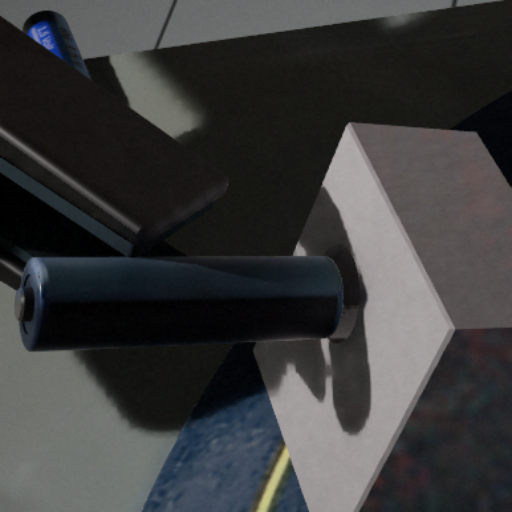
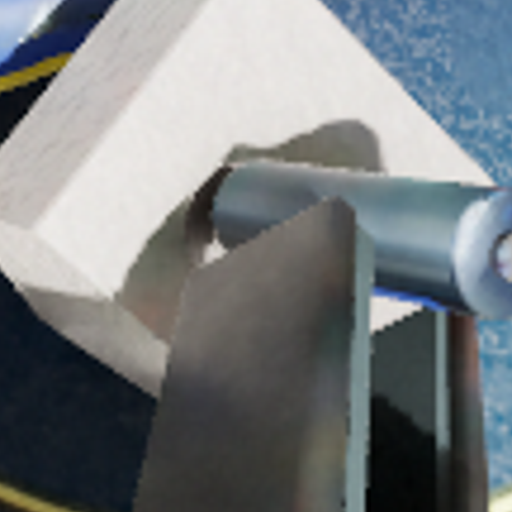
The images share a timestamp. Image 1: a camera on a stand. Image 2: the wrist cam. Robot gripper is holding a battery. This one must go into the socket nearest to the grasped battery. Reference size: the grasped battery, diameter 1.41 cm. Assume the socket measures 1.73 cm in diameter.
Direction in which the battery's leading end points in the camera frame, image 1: [0.82, 0.06, 0.56]
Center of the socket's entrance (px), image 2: (242, 227)
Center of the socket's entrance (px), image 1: (336, 293)
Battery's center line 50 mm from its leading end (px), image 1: (20, 304)
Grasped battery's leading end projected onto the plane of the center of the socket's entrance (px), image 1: (342, 296)
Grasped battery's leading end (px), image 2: (256, 212)
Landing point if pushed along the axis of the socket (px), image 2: (245, 210)
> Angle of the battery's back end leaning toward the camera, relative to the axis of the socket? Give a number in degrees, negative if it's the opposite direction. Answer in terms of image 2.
0
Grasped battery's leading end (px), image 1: (327, 297)
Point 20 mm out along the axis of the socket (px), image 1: (227, 294)
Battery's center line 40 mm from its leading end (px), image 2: (454, 246)
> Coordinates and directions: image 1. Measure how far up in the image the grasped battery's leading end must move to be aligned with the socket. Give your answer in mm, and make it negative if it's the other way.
0.6
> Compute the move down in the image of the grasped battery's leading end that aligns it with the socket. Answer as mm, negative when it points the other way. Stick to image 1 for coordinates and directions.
-0.6
